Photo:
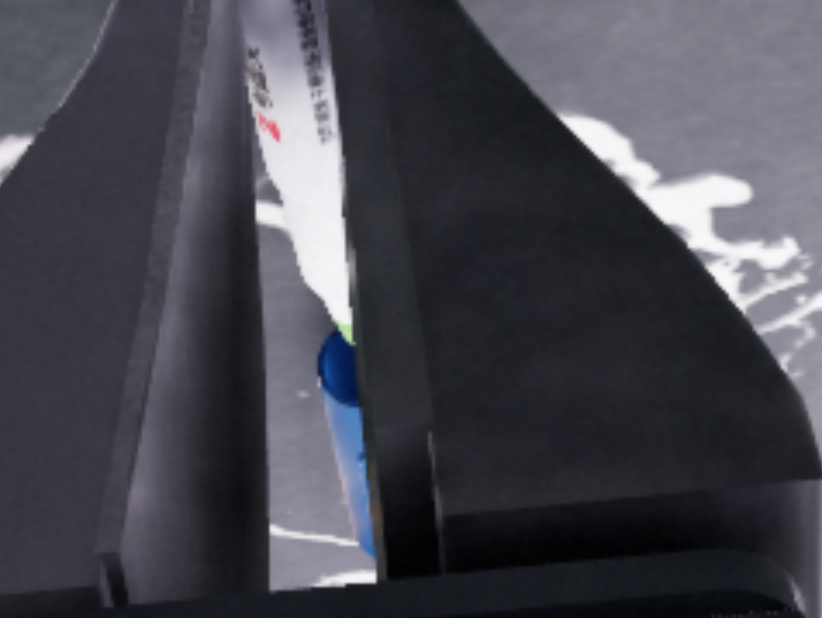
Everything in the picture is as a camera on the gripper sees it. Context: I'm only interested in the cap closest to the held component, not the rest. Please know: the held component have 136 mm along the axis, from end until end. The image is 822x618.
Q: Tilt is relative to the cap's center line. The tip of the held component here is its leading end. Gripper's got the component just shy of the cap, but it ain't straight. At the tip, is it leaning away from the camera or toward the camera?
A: Away
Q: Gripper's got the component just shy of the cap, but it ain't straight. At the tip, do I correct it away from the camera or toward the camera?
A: Toward
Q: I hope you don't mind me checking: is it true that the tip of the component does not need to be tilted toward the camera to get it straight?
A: No
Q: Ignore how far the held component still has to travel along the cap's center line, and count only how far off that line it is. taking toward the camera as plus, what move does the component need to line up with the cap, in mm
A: -3 mm
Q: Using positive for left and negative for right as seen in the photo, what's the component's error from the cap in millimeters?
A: +1 mm
